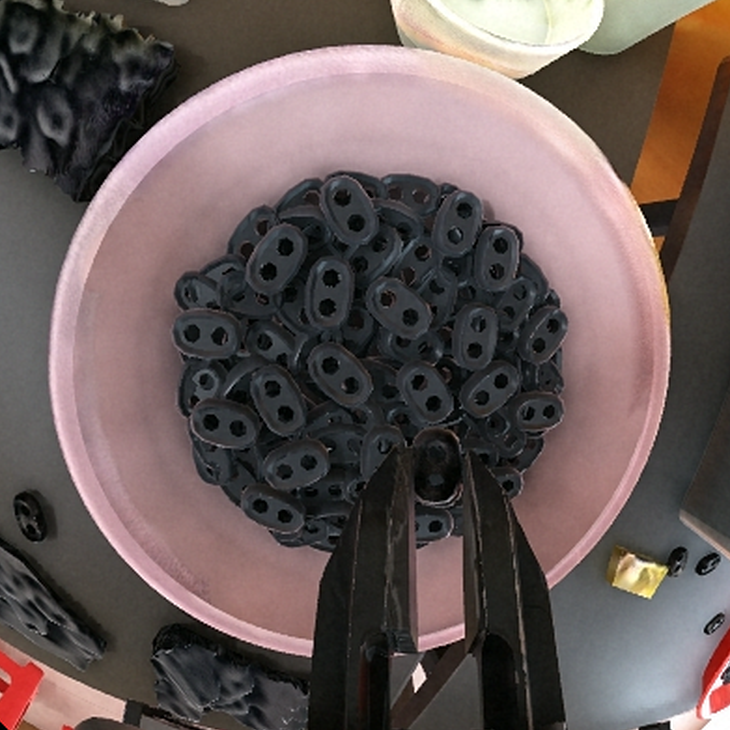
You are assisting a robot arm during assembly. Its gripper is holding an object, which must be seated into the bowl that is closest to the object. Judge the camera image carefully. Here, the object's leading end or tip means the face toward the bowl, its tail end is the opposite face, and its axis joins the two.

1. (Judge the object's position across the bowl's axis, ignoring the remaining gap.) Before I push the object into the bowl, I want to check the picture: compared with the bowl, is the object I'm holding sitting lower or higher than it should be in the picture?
lower
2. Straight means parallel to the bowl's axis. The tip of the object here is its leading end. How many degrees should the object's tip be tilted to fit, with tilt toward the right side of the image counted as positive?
-16.4°
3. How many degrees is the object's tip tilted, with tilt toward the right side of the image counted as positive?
16.4°
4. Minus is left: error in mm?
8 mm
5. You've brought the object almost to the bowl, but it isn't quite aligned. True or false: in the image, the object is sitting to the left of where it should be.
False
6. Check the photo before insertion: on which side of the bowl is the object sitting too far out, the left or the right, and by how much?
The right, 8 mm
